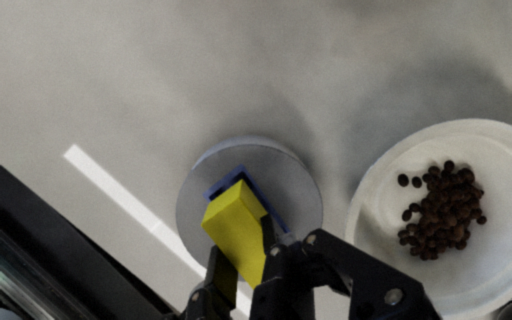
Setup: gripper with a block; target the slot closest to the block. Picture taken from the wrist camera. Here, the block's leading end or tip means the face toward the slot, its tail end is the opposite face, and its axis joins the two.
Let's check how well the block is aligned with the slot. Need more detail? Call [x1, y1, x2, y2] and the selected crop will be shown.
[160, 120, 330, 290]
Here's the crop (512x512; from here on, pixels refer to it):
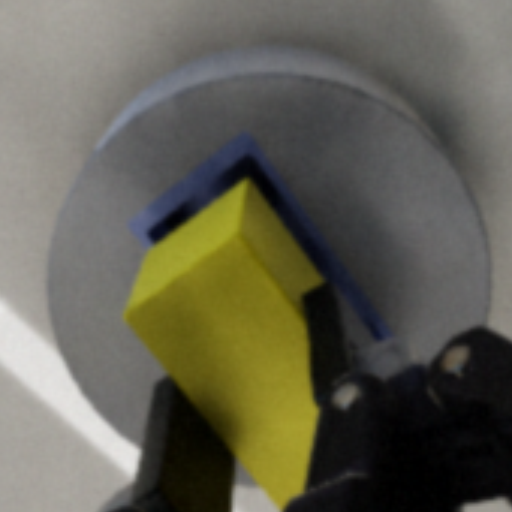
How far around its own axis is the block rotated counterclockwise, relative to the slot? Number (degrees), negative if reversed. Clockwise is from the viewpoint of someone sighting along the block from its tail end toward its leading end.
-0.5
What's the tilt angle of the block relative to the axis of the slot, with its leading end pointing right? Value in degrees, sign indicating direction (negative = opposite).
1.4
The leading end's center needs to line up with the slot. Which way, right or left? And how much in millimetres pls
0.2 mm right
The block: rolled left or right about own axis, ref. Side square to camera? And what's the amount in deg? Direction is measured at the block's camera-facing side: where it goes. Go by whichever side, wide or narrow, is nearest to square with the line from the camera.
34.7° left
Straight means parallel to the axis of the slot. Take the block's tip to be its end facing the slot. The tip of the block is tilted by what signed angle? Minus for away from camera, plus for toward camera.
+5.0°
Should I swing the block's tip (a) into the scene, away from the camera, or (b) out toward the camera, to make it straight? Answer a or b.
a
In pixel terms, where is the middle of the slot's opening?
(271, 292)
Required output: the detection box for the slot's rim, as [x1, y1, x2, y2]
[140, 153, 397, 423]
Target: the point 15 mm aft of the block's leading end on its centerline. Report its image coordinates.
(270, 348)
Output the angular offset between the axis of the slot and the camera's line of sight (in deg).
24.0
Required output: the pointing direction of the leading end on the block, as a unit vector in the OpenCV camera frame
[-0.01, -0.31, 0.95]
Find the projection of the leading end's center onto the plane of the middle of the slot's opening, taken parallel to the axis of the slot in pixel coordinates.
(270, 293)
